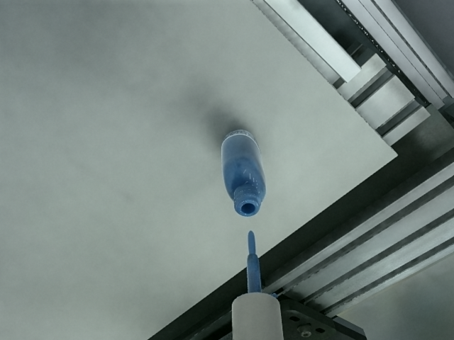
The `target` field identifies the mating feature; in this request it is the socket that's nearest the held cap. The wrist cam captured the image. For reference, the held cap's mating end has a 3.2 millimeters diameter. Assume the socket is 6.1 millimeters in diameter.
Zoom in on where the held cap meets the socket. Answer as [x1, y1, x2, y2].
[190, 200, 310, 320]
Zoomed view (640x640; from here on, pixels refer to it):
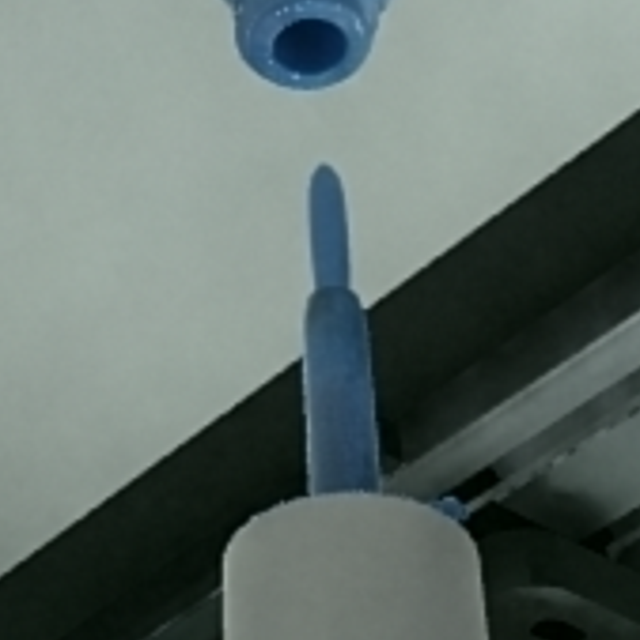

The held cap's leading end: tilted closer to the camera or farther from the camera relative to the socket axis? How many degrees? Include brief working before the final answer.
If it were straight, the held cap would be seen about 47° from end-on
It's seen about 48° from end-on
Its back end leans 48 - 47 = 1° farther from the camera, so its leading end points closer to the camera
Answer: 1° closer

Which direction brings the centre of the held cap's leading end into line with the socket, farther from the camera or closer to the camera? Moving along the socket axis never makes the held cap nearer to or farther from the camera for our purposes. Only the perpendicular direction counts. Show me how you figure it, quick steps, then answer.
Leading end at x=324, y=169, socket at x=309, y=47
Gap along the axis ≈ 10.2 mm
Pushed straight in, it lands at x=313, y=82
Its miss has a component of 35.1 px farther from the camera
Scale that way ≈ 8.37 px/mm
Offset = 35.1 / 8.37 = 4.2 mm
Answer: Closer
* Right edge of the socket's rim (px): x=346, y=43
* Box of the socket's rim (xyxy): [273, 21, 345, 73]
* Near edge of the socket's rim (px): x=306, y=20
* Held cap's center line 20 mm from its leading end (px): x=338, y=376
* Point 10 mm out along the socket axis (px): x=320, y=131
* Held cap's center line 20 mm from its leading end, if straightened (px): x=348, y=373
